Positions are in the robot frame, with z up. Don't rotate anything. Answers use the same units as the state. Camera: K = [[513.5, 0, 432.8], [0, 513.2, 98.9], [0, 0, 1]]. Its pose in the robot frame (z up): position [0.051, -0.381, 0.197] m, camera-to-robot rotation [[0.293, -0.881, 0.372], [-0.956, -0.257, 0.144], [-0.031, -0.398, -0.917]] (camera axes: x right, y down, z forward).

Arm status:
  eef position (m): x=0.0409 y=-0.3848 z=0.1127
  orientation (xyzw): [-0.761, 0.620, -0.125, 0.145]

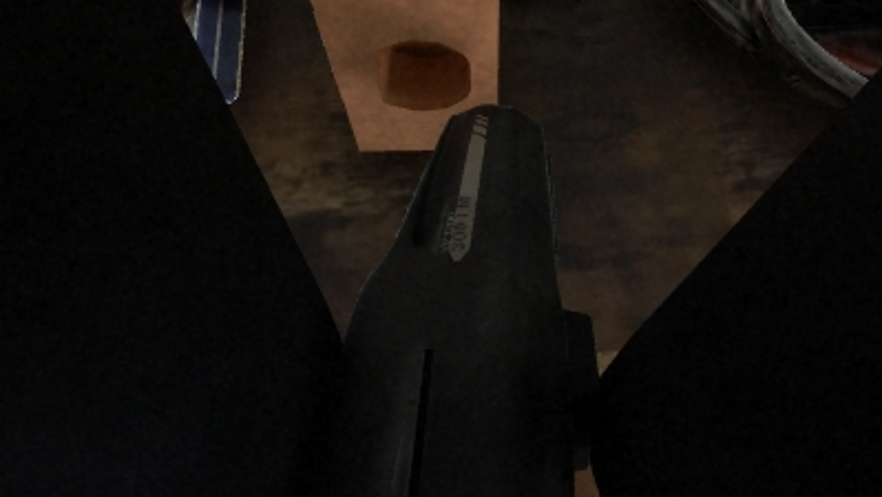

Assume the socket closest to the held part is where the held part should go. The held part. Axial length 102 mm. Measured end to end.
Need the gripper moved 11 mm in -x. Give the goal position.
x=0.0299 y=-0.3848 z=0.1127
